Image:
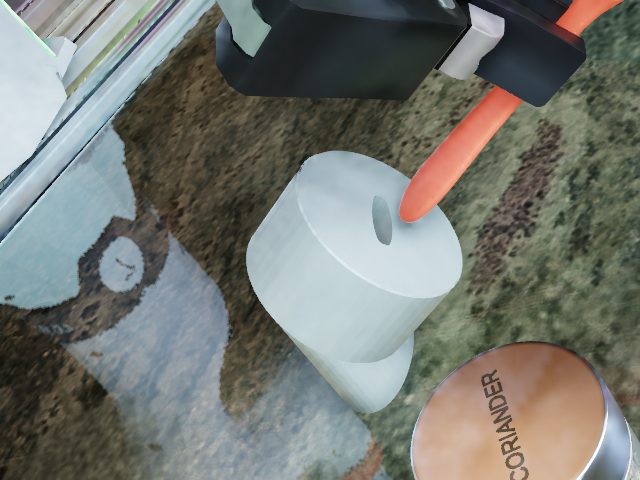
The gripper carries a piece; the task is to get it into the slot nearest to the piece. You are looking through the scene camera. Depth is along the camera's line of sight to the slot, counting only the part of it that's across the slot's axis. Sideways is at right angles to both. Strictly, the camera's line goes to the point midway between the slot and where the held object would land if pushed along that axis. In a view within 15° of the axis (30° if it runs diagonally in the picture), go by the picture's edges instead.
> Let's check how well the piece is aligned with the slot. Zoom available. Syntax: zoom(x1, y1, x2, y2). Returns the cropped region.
zoom(280, 60, 550, 330)
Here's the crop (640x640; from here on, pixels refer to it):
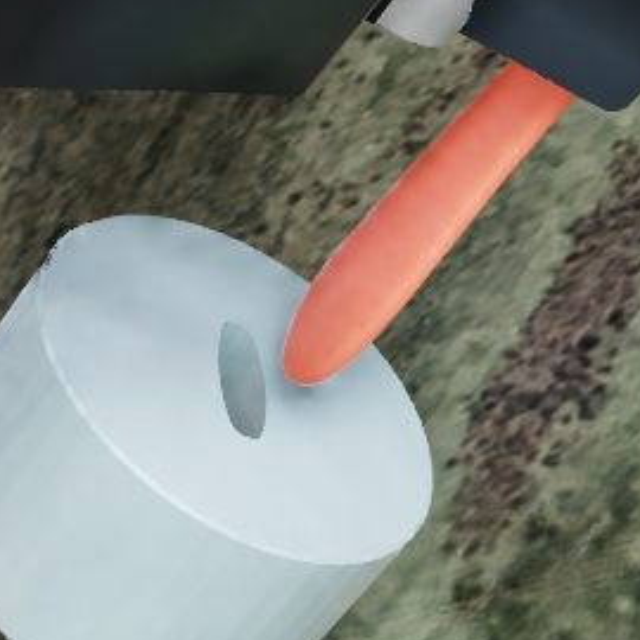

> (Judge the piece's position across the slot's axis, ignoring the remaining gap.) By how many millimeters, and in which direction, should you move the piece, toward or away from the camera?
2.5 mm toward the camera

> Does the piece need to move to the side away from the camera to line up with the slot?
No

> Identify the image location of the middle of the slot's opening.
(242, 379)

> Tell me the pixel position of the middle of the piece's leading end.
(286, 368)

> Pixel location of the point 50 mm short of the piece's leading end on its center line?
(510, 116)

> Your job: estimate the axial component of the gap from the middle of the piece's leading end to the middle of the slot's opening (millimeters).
4.2 mm

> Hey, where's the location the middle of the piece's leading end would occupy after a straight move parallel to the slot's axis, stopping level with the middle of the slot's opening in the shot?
(270, 388)

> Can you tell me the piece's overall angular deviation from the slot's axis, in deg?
3 deg
